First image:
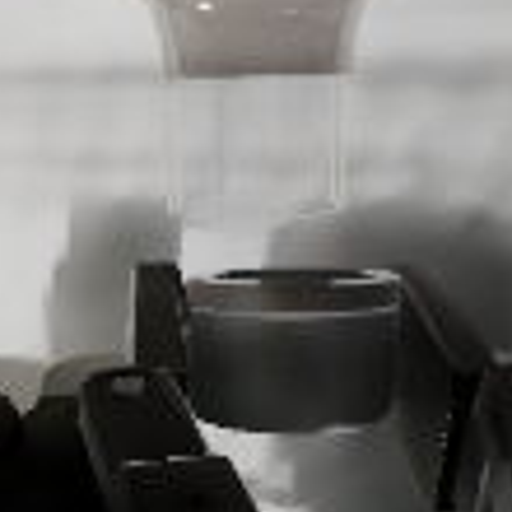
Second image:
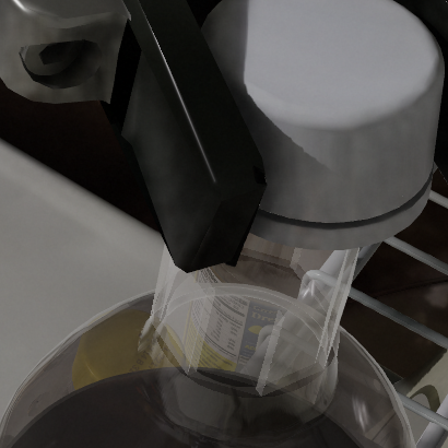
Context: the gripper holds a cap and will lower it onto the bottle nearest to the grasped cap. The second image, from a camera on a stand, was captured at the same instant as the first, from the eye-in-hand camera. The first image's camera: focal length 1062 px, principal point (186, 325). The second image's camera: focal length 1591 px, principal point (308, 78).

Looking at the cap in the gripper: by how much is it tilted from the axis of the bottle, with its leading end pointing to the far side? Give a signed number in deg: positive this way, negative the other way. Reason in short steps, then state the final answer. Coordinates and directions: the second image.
Leading end at (309, 168)
20 mm back along its center line: (325, 43)
If it were straight, that would be at (338, 54)
The difference has a component of 9.3 px to the far side
At about 5.32 px/mm, that's 9.3 / 5.32 = 1.7 mm
Its rear end leans asin(1.7 / 20) = 5° that way, so its leading end points to the near side
Answer: -5
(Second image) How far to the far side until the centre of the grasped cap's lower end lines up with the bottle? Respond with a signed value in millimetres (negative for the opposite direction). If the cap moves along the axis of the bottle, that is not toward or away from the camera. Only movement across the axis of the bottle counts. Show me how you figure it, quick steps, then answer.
The second image: leading end at (309, 168), bottle at (266, 235)
The first image: leading end at (293, 274), bottle at (256, 207)
Let g be the gap along the axis, d the offset away from the second image's camera, and s the offset to the right in the second image
s ≈ 3.4 mm
In the second image it looks 9.6 mm out along the axis: 0.68 g + 0.74 d - 0.01 s = 9.6
In the first image it looks 9.9 mm out along the axis: 0.99 g + 0.1 d - 0.1 s = 9.9
Solving: g = 10.0 mm, d = 3.9 mm
Answer: -3.9
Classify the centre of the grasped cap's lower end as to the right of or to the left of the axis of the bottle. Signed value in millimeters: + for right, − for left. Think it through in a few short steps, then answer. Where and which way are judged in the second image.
Leading end at (309, 168), bottle at (266, 235)
Gap along the axis ≈ 9.9 mm
Pushed straight on, it lands at (296, 219)
Its miss has a component of 25.4 px right
Scale that way ≈ 7.54 px/mm
Offset = 25.4 / 7.54 = 3.4 mm
Answer: +3.4
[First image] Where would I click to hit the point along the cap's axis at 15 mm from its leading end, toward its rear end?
(292, 376)
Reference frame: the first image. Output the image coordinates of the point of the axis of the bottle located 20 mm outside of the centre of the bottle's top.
(257, 341)
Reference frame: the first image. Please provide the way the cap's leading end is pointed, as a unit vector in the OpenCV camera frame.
[-0.01, -0.99, -0.12]
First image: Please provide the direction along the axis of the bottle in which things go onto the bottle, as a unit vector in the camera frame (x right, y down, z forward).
[-0.03, -0.97, -0.25]
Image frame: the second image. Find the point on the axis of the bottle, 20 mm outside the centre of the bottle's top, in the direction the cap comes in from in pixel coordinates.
(292, 127)
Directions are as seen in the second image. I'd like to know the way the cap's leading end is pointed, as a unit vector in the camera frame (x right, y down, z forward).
[-0.10, 0.80, 0.59]
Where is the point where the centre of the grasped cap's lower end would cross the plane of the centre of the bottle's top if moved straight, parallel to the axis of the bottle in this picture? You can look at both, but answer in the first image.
(293, 207)
